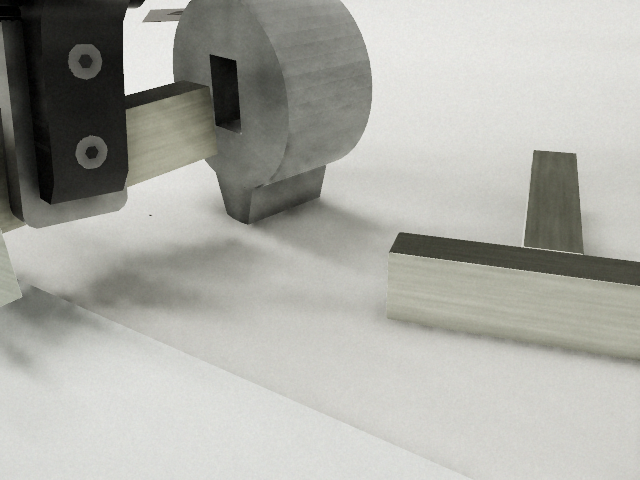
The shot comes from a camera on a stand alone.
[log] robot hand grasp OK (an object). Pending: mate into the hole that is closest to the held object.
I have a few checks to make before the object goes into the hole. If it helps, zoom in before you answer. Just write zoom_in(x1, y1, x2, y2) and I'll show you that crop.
zoom_in(70, 40, 290, 260)
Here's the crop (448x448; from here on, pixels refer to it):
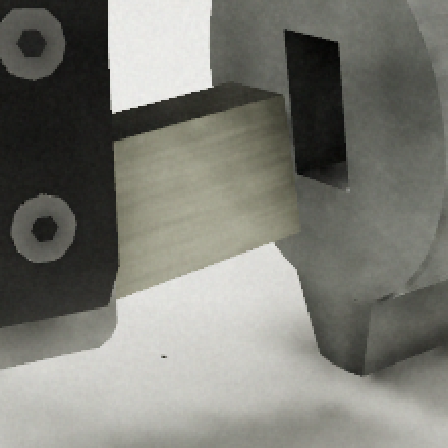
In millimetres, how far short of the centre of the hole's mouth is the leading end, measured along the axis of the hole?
7.3 mm
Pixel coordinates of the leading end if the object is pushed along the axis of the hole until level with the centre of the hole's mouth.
x=318, y=144
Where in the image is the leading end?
x=268, y=156
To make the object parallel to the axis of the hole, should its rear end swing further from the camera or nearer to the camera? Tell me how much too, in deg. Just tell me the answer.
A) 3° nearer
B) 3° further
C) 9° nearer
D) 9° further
B
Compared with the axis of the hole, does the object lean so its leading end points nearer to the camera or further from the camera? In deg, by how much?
further, 3°
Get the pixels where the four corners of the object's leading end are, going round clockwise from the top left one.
x=233, y=80, x=285, y=93, x=302, y=231, x=253, y=214
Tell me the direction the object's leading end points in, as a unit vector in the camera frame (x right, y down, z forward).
[0.68, -0.38, 0.63]
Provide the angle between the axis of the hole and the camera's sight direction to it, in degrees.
57°
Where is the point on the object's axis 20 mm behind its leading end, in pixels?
x=121, y=203
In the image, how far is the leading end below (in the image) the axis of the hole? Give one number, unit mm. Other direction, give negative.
3.9
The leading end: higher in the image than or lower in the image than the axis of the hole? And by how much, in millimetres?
lower, 3.9 mm
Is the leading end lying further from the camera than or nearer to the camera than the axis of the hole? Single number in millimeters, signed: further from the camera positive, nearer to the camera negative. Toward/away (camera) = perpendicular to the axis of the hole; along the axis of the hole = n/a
1.3
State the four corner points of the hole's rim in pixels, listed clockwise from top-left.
x=283, y=28, x=338, y=41, x=349, y=192, x=296, y=173
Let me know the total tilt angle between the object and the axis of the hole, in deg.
4°
